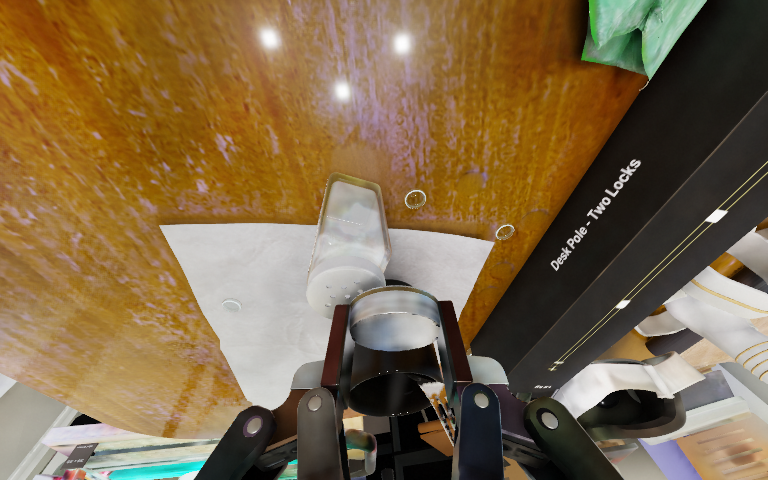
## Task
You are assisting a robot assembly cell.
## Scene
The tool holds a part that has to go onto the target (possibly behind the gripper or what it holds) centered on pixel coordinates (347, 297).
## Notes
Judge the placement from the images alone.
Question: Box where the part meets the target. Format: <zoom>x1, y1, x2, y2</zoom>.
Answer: <zoom>260, 190, 550, 480</zoom>
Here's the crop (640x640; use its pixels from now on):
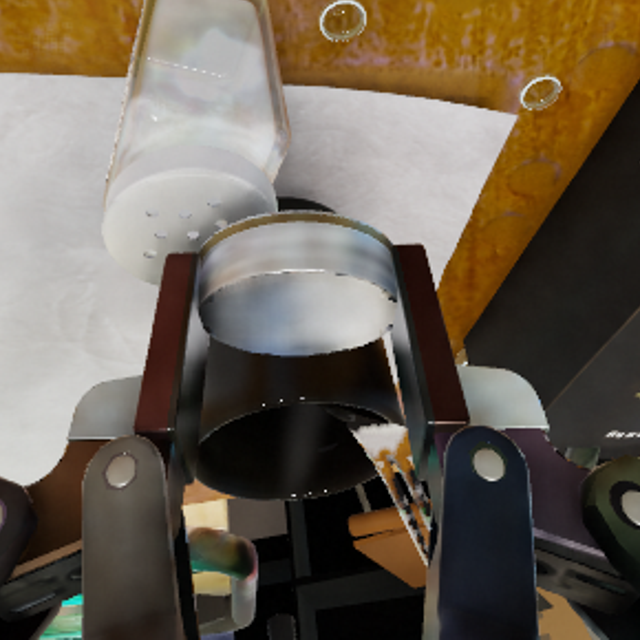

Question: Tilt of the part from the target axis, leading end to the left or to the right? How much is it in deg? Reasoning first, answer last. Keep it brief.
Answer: Leading end at [296, 263]
10 mm back along its center line: [298, 307]
If it were straight, that would be at [302, 302]
The difference has a component of 3.9 px to the left
At about 4.79 px/mm, that's 3.9 / 4.79 = 0.8 mm
Its back end leans asin(0.8 / 10) = 5° that way, so its leading end points to the right
Answer: Right, 5°

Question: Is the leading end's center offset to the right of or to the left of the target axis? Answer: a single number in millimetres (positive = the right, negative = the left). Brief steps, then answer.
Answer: Leading end at [296, 263], target at [192, 237]
Gap along the axis ≈ 8.8 mm
Pushed straight on, it lands at [292, 233]
Its miss has a component of 100.0 px to the right
Scale that way ≈ 4.34 px/mm
Offset = 100.0 / 4.34 = 23.0 mm
Answer: 23.0

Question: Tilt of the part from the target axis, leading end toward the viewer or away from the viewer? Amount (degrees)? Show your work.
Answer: If it were straight, the part would be seen about 52° from end-on
It's seen about 62° from end-on
Its back end leans 62 - 52 = 10° away from the viewer, so its leading end points toward the viewer
Answer: Toward, 10°

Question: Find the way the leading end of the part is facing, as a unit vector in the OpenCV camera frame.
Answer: [-0.01, -0.74, 0.68]

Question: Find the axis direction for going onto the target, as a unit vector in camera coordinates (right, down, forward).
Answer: [-0.09, -0.59, 0.80]

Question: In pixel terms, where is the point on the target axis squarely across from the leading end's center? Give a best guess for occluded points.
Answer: [191, 269]
